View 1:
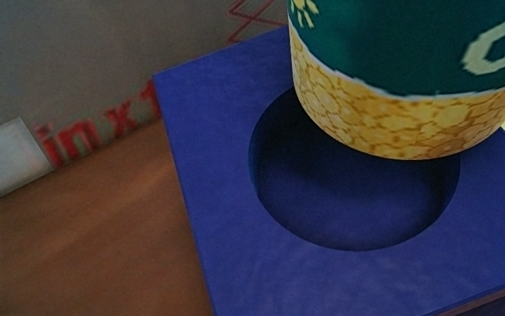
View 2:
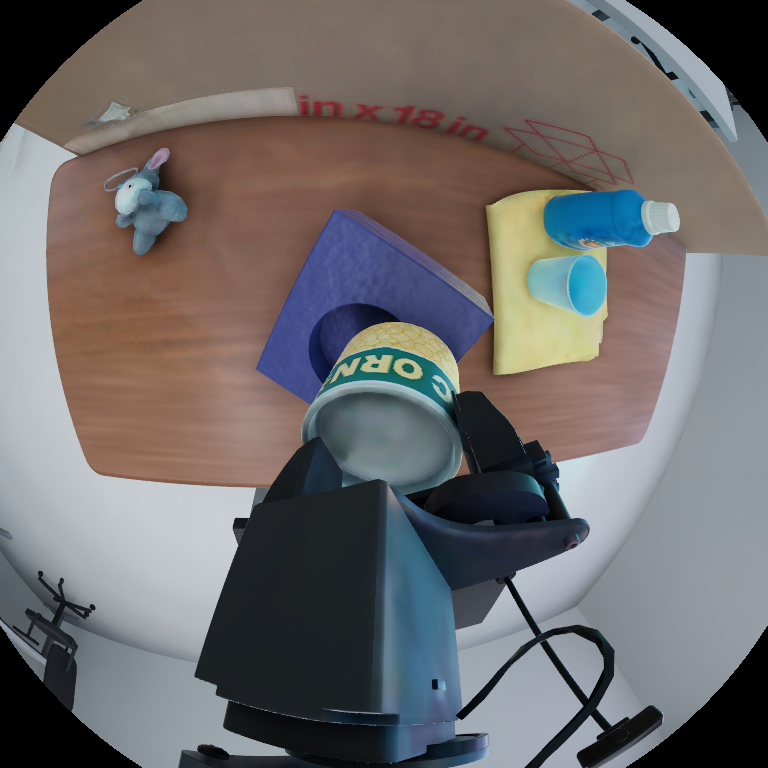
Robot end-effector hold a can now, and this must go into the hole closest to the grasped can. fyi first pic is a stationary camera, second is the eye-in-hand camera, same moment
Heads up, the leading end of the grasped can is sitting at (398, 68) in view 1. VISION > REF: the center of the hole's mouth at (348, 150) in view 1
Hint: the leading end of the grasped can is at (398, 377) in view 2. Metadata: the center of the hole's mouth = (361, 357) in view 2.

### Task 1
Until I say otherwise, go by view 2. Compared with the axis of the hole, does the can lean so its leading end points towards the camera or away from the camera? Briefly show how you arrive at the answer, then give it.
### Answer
Leading end at (398, 377)
50 mm back along its center line: (382, 441)
If it were straight, that would be at (382, 438)
The difference has a component of 2.5 px away from the camera
At about 1.81 px/mm, that's 2.5 / 1.81 = 1.4 mm
Its rear end leans asin(1.4 / 50) = 2° that way, so its leading end points towards the camera
Answer: Towards
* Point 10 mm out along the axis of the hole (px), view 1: (349, 133)
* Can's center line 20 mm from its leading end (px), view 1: (412, 17)
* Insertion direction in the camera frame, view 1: [0.17, 0.49, 0.85]
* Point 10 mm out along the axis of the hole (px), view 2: (357, 365)
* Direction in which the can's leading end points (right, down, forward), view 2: [0.16, -0.54, 0.83]
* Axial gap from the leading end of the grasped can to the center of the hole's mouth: 16.4 mm
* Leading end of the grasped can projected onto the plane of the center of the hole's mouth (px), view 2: (401, 363)
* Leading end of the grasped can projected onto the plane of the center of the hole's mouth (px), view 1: (391, 101)
